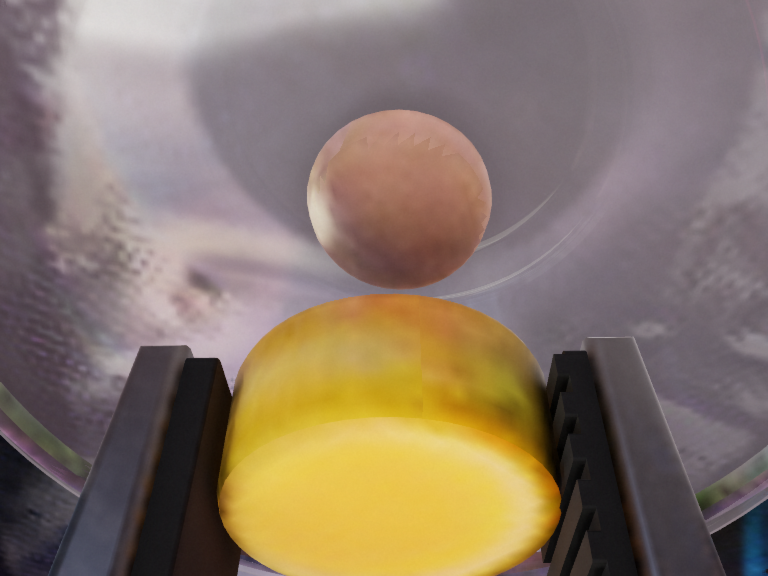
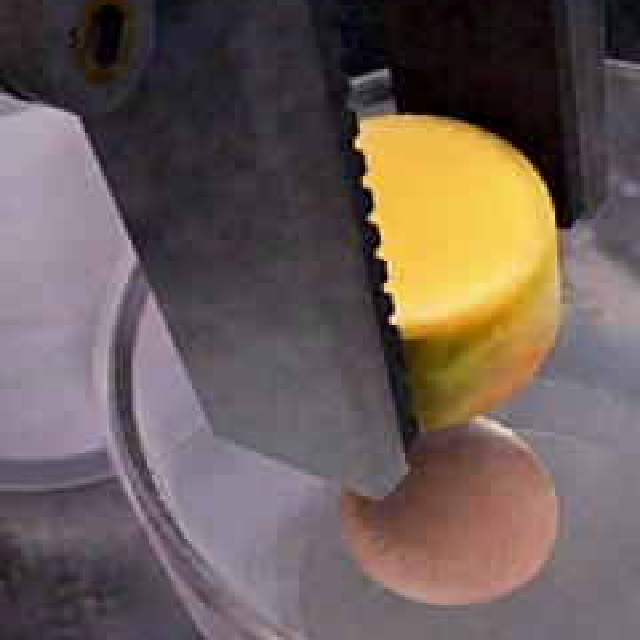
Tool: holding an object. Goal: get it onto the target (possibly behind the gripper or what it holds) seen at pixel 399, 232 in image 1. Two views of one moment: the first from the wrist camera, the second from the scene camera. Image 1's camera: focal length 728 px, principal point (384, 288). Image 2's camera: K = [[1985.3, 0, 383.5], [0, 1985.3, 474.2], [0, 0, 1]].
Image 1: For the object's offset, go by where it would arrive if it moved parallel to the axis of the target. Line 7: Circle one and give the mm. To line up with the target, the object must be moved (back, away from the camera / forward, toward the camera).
Forward, toward the camera, 5.7 mm

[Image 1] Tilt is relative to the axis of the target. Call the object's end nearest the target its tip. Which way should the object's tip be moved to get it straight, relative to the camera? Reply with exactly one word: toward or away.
away
